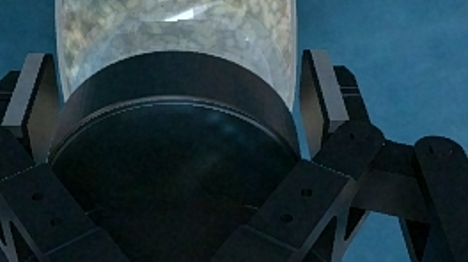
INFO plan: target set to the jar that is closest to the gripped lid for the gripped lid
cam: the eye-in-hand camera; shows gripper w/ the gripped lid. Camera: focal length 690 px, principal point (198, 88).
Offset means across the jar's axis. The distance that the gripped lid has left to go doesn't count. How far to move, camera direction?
3 mm toward the camera.

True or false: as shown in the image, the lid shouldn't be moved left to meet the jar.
True

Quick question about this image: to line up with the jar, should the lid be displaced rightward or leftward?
It should be displaced rightward.

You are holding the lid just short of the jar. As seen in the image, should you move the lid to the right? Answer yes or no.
Yes
